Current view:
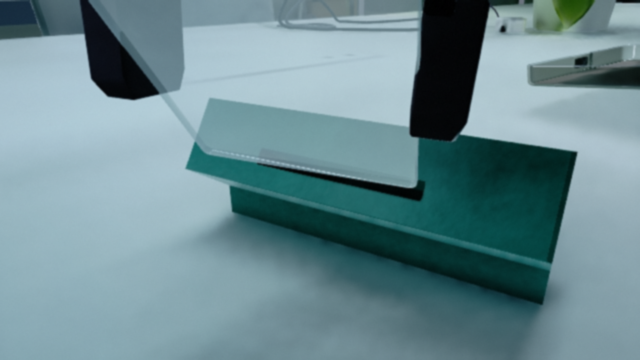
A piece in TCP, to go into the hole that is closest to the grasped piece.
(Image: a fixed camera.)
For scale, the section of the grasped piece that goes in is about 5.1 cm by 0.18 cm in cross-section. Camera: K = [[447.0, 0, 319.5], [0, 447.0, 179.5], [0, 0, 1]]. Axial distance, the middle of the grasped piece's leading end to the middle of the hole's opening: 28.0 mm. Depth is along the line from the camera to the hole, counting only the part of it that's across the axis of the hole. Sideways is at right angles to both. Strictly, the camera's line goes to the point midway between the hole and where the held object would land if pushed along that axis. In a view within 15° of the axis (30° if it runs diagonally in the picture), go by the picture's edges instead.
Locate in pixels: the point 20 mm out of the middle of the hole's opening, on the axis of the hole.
(300, 151)

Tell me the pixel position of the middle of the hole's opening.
(332, 171)

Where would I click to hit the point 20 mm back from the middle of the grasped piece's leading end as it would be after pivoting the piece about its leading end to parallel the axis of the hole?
(255, 139)

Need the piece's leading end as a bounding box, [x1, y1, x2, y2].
[204, 148, 417, 189]

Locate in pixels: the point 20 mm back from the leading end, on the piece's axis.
(282, 114)

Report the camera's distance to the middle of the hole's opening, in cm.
13.0 cm

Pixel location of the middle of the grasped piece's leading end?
(304, 167)

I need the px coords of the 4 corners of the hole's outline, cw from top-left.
(261, 147), (426, 181), (421, 201), (256, 163)

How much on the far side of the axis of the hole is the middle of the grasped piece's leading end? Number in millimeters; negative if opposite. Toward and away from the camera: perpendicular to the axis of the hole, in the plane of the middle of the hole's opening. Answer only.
-8.3

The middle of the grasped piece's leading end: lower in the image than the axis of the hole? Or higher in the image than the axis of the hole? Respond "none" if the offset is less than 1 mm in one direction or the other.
lower

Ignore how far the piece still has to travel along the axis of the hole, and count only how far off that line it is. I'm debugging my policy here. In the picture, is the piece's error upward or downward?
Downward

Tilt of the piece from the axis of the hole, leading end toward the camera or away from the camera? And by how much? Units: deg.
away, 5°

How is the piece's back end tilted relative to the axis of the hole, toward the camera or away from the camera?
toward

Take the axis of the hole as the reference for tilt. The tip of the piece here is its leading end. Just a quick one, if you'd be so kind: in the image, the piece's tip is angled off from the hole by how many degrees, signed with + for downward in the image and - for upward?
+19°

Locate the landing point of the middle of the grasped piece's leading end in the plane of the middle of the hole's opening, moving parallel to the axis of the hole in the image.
(350, 193)

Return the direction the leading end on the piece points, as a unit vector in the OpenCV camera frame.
[0.18, 0.47, 0.86]

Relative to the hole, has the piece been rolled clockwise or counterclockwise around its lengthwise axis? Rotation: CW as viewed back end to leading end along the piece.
counterclockwise

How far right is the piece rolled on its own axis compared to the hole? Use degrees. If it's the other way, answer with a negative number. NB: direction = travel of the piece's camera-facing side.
7

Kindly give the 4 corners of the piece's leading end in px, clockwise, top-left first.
(207, 148), (417, 182), (416, 189), (204, 154)

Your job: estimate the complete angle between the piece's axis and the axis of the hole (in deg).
20°
